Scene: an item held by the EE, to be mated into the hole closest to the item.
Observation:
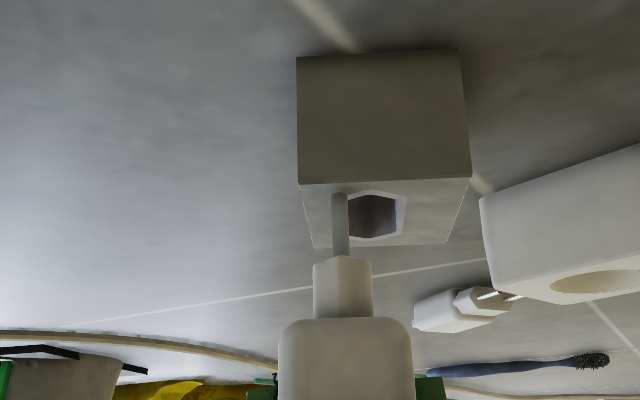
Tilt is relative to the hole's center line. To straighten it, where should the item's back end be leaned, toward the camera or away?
It should be leaned away from the camera.

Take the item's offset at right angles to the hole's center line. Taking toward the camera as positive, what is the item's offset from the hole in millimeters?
10.3 mm

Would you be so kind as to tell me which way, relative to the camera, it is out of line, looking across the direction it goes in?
Toward the camera

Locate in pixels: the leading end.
[340, 212]

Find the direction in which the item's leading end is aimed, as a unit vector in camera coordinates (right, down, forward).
[-0.02, -0.89, 0.45]

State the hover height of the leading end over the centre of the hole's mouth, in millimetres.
1.8 mm

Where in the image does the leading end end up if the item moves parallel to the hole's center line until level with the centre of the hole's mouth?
[339, 205]

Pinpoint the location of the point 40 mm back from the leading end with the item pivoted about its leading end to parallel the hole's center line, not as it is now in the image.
[346, 378]
